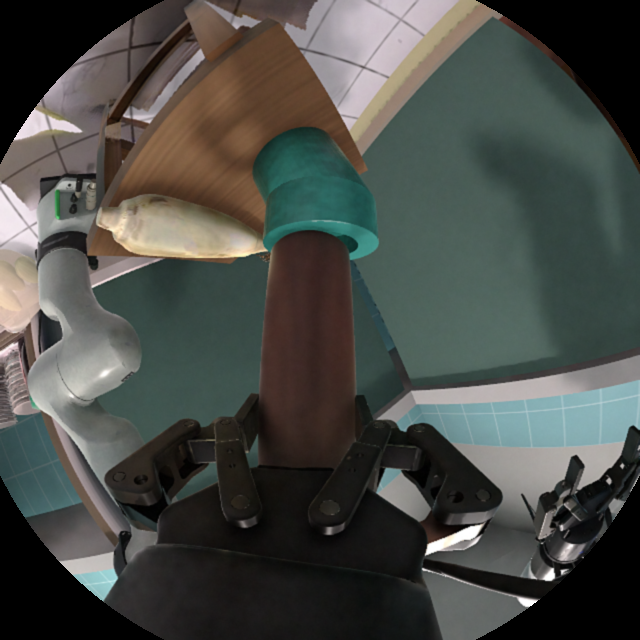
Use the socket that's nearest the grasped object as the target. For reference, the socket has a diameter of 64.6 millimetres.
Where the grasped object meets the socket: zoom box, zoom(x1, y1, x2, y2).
zoom(120, 150, 490, 520)
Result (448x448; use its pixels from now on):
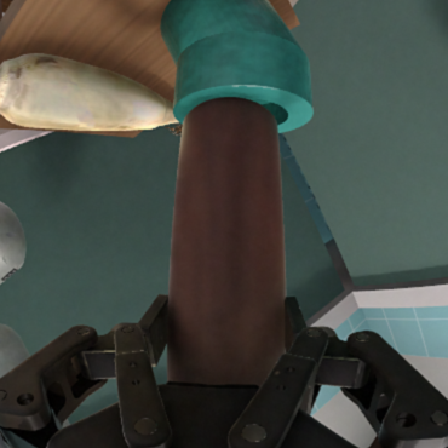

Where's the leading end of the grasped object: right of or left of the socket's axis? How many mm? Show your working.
Leading end at (230, 126), socket at (243, 116)
Gap along the axis ≈ 10.3 mm
Pushed straight in, it lands at (230, 111)
Its miss has a component of 12.6 px left
Scale that way ≈ 1.43 px/mm
Offset = 12.6 / 1.43 = 8.8 mm
=> 8.8 mm left

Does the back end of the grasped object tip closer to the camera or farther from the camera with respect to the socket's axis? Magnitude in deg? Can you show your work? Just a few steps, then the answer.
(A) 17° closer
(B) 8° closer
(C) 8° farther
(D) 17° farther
If it were straight, the grasped object would be seen about 71° from end-on
It's seen about 54° from end-on
Its back end leans 71 - 54 = 17° closer to the camera, so its leading end points farther from the camera
=> A
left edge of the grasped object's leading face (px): (184, 126)
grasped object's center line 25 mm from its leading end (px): (229, 157)
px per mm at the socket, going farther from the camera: 0.5
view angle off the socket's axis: 69°
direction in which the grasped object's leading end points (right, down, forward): [0.00, -0.94, 0.35]
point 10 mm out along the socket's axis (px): (242, 129)
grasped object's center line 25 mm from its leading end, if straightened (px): (229, 161)
